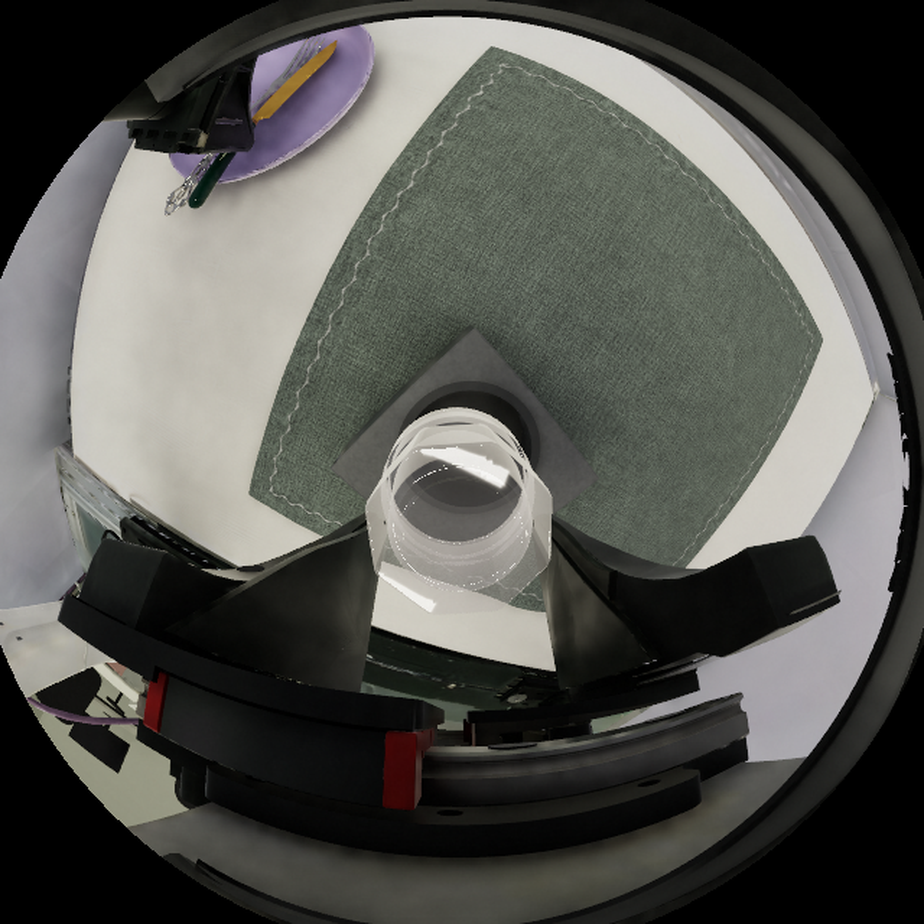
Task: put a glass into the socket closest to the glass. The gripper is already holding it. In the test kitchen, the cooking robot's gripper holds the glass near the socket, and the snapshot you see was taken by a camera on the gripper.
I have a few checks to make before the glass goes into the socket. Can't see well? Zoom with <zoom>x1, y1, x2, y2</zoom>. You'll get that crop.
<zoom>280, 330, 610, 660</zoom>
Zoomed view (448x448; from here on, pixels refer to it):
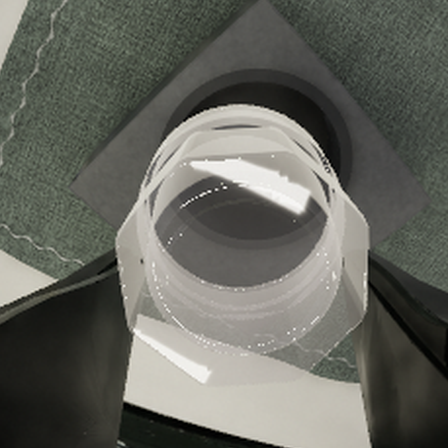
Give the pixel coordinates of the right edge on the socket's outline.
(340,157)
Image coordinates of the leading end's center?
(239,202)
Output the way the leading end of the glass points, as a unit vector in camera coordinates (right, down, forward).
[-0.03, -0.17, 0.99]
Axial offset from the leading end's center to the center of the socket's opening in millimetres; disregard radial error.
30.0 mm
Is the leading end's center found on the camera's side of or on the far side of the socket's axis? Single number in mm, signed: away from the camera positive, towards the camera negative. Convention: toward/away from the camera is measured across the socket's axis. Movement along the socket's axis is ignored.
2.8
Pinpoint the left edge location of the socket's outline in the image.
(171,176)
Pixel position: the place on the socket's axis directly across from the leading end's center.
(260,193)
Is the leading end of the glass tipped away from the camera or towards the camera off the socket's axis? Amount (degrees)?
15° away
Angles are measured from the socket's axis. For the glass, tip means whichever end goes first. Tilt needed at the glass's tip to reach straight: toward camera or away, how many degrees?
Toward, 15°
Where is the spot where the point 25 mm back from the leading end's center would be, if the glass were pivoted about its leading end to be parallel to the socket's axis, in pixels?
(241,232)
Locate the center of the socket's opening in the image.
(256,166)
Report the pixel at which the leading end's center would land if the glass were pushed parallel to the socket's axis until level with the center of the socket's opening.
(237,173)
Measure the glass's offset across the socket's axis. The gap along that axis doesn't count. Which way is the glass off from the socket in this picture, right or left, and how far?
Left, 9.4 mm
